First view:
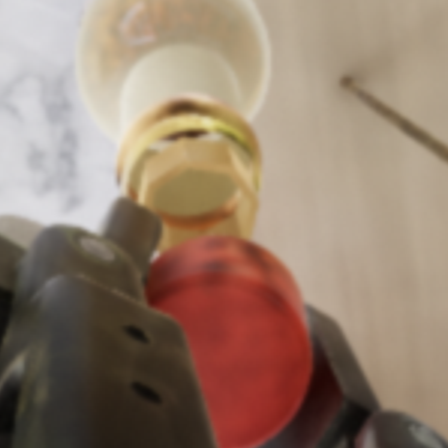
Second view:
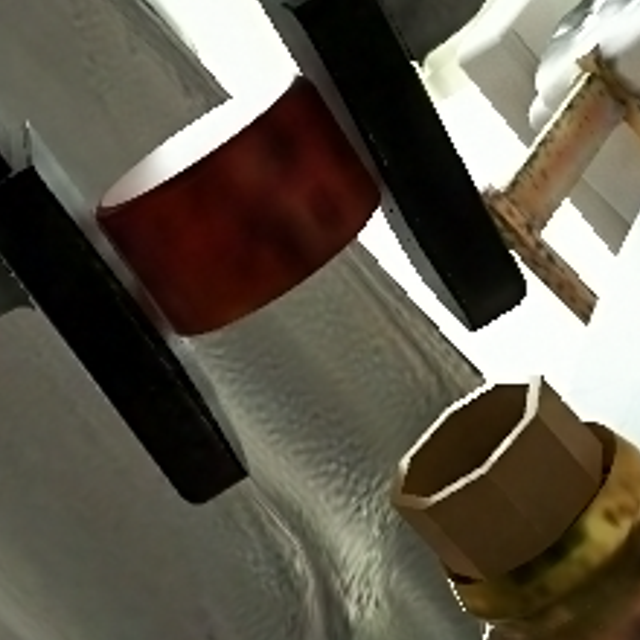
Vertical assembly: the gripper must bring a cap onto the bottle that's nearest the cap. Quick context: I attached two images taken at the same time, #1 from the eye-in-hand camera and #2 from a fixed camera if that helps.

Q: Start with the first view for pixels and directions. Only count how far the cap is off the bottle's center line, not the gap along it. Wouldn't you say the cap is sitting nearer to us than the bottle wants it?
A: No

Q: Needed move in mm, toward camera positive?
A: 3.7 mm

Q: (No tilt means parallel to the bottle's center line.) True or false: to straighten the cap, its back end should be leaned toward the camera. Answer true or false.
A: false

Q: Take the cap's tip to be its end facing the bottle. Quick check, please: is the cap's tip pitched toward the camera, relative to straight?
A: No

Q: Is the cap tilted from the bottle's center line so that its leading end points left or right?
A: Right
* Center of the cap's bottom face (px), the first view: (215, 320)
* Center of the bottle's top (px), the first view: (199, 214)
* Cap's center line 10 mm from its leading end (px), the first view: (215, 355)
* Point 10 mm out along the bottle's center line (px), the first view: (204, 243)
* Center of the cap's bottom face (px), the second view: (275, 260)
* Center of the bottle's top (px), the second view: (464, 438)
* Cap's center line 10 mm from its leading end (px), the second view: (217, 175)
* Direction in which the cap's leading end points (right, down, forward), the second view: [0.53, 0.79, 0.30]
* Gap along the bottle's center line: 25.4 mm
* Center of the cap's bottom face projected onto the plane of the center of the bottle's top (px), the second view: (441, 444)
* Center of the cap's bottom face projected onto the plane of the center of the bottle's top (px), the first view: (201, 235)

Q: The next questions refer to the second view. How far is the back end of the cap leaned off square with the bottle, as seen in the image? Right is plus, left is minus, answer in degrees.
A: 7.5°

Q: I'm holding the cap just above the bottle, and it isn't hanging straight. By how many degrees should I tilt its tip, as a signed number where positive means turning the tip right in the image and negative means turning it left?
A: 7.5°
